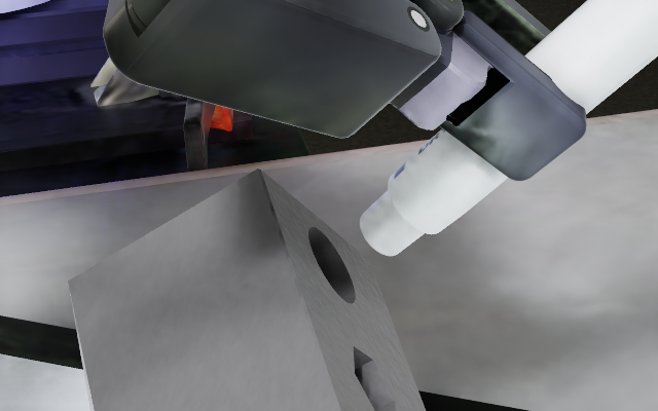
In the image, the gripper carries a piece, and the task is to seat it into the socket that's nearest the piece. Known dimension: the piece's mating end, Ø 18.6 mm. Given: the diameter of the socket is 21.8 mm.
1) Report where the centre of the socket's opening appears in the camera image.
(332, 264)

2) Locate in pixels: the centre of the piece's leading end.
(378, 235)

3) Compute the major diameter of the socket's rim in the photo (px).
87

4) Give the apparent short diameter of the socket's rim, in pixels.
23

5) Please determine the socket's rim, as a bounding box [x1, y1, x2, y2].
[308, 226, 355, 303]

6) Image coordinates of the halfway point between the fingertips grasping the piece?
(548, 125)

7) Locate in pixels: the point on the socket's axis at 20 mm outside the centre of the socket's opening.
(400, 226)

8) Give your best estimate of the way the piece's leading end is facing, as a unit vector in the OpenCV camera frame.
[-0.62, 0.56, 0.55]

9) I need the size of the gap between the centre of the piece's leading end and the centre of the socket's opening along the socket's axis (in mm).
14

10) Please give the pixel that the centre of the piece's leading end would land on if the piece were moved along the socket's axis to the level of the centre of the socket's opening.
(330, 262)

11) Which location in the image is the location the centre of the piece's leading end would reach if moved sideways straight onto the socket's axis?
(379, 238)

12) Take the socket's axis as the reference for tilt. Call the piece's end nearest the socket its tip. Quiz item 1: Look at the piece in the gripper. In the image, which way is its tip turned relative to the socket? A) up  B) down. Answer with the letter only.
B

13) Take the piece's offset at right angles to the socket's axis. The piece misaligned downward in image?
No

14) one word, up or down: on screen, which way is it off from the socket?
up

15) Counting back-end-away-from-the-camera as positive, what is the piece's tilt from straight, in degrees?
-20.2 degrees

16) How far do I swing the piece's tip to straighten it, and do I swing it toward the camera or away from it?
20.2°, toward the camera

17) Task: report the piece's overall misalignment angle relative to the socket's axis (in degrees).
22.2

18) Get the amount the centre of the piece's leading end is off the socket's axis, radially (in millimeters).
1
